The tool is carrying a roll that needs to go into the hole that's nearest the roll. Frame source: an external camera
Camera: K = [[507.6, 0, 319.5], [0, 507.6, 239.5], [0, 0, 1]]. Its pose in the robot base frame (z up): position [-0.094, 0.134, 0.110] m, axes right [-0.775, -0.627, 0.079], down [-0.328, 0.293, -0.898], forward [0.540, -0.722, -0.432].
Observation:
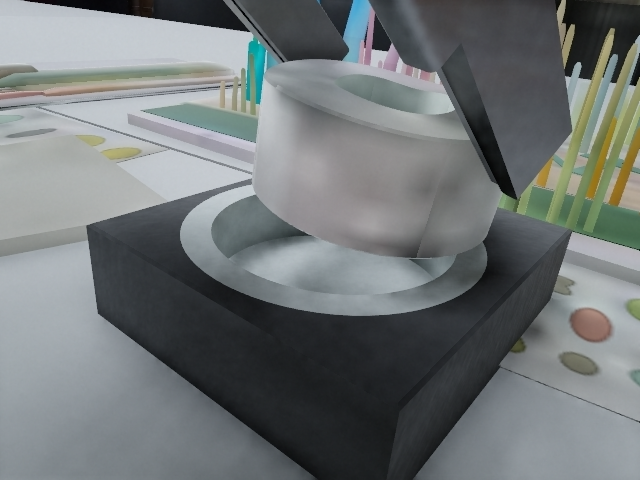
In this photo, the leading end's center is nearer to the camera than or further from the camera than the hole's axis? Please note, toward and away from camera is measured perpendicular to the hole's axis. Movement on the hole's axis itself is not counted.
further

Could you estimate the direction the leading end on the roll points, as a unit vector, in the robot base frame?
[0.11, 0.01, -0.99]

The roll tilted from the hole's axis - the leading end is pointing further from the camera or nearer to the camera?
further

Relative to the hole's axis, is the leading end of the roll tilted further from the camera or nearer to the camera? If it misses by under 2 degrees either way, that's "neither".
further

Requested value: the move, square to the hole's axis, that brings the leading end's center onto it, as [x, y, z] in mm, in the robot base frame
[4.0, 9.8, 0.0]

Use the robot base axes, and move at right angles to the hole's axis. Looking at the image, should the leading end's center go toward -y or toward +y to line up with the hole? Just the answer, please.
+y

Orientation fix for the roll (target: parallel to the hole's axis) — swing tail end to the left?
yes
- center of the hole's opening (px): (334, 230)
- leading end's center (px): (370, 196)
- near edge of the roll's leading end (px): (366, 254)
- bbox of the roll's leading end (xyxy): [251, 152, 487, 259]
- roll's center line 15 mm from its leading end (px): (382, 145)
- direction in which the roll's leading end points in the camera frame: [-0.17, 0.86, 0.48]
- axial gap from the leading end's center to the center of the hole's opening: 9 mm
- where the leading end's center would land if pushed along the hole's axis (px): (366, 225)
